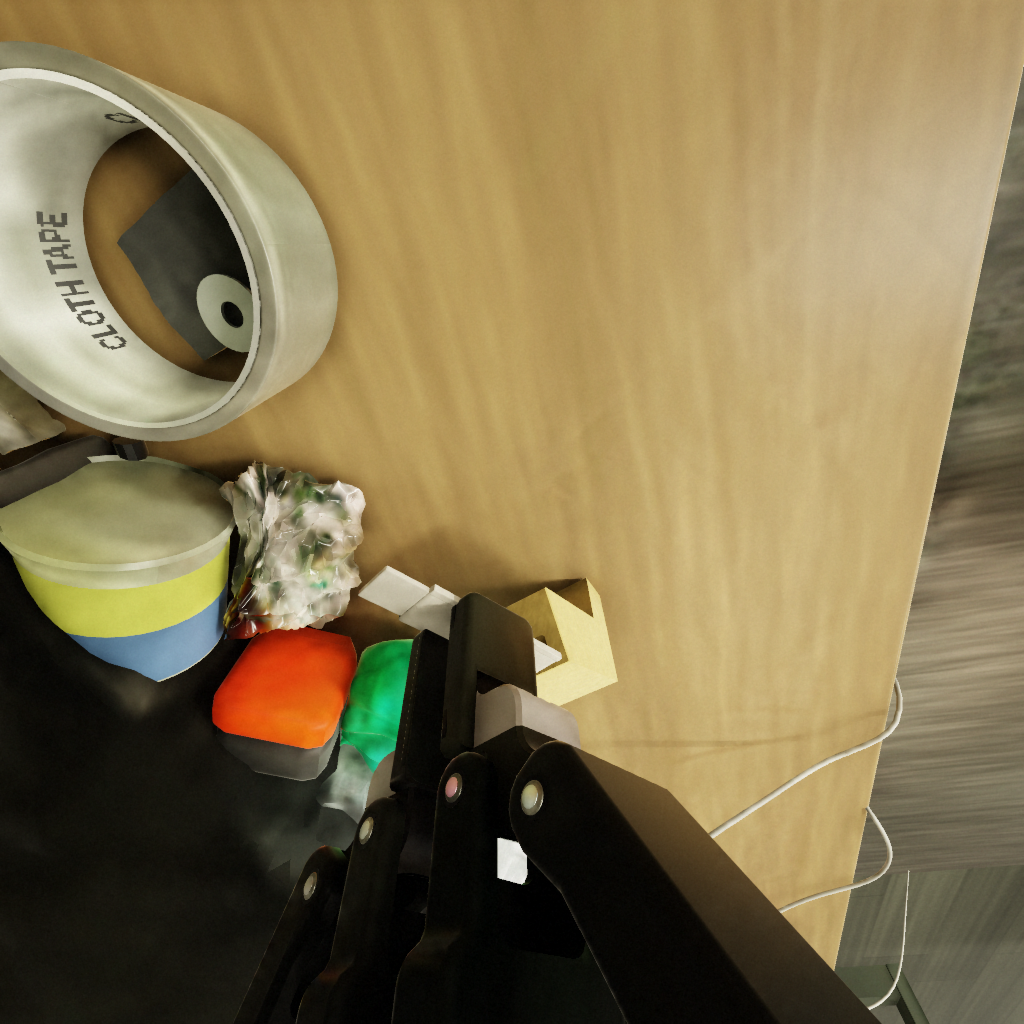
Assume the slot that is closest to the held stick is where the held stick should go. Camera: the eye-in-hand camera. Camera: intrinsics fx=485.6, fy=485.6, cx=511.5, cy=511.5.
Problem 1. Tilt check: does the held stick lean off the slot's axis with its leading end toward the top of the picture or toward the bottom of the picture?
Down

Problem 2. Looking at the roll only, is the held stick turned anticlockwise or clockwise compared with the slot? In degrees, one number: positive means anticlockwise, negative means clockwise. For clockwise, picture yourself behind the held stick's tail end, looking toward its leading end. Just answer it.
-2

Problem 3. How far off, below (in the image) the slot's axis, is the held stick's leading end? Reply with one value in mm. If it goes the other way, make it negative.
2.6

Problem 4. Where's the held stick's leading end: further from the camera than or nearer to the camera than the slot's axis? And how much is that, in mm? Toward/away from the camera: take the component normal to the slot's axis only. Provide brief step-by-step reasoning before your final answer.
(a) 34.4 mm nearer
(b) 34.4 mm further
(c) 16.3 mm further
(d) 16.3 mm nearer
Leading end at [542, 667], slot at [522, 650]
Gap along the axis ≈ 14.6 mm
Pushed straight in, it lands at [563, 674]
Its miss has a component of 46.2 px nearer to the camera
Scale that way ≈ 2.83 px/mm
Offset = 46.2 / 2.83 = 16.3 mm
=> d

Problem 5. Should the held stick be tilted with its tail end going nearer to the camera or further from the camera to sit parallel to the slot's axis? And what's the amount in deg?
22° nearer
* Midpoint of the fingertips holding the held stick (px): [475, 630]
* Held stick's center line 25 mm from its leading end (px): [474, 632]
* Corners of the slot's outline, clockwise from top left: [499, 654], [543, 633], [547, 646], [502, 667]
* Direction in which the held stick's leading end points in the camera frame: [0.73, 0.51, 0.46]
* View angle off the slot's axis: 31°
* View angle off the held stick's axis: 50°
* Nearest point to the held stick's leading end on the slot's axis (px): [499, 641]
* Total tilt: 23°
